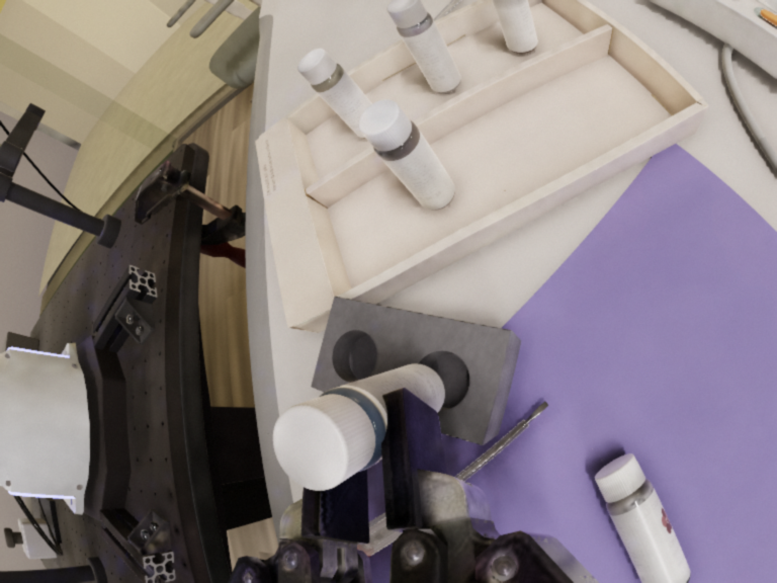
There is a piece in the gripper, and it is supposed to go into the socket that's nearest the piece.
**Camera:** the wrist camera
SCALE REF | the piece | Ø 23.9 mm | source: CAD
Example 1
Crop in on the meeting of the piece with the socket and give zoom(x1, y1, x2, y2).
zoom(270, 270, 550, 550)
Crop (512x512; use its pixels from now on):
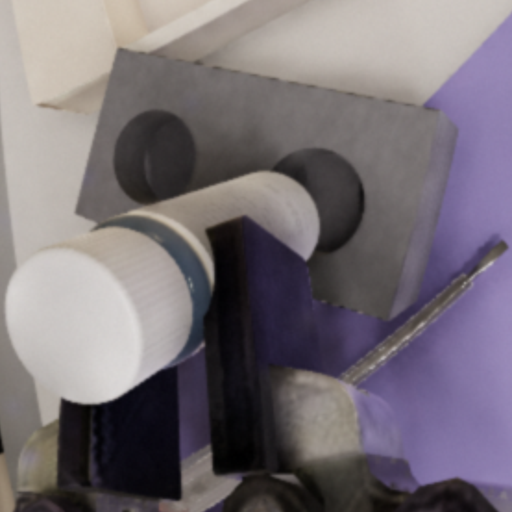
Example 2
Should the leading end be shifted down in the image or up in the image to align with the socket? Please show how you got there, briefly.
Leading end at x=271, y=222, socket at x=311, y=202
Gap along the axis ≈ 9.1 mm
Pushed straight in, it lands at x=285, y=222
Its miss has a component of 20.4 px down in the image
Scale that way ≈ 4.21 px/mm
Offset = 20.4 / 4.21 = 4.8 mm
Final answer: up
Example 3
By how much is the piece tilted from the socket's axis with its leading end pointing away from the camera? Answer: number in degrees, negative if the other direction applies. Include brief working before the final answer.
Leading end at x=271, y=222
50 mm back along its center line: x=169, y=277
If it were straight, that would be at x=152, y=222
The difference has a component of 16.3 px towards the camera
At about 5.41 px/mm, that's 16.3 / 5.41 = 3.0 mm
Its tail end leans asin(3.0 / 50) = 3° that way, so its leading end points away from the camera
Final answer: +3
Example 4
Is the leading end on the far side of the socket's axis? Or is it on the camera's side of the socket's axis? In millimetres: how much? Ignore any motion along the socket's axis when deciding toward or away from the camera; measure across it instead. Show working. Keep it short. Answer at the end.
Leading end at x=271, y=222, socket at x=311, y=202
Gap along the axis ≈ 9.1 mm
Pushed straight in, it lands at x=285, y=222
Its miss has a component of 25.4 px away from the camera
Scale that way ≈ 3.98 px/mm
Offset = 25.4 / 3.98 = 6.4 mm
Final answer: 6.4 mm to the far side
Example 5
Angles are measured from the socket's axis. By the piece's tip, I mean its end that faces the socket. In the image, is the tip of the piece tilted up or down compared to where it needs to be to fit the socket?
up
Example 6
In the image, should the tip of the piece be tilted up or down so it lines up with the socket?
down
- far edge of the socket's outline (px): x=261, y=201
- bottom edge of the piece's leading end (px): x=272, y=271
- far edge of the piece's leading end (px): x=223, y=221
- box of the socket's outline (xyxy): [261, 147, 364, 256]
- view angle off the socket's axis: 19°
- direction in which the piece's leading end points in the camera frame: [0.39, 0.07, 0.92]
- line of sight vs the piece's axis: 21°
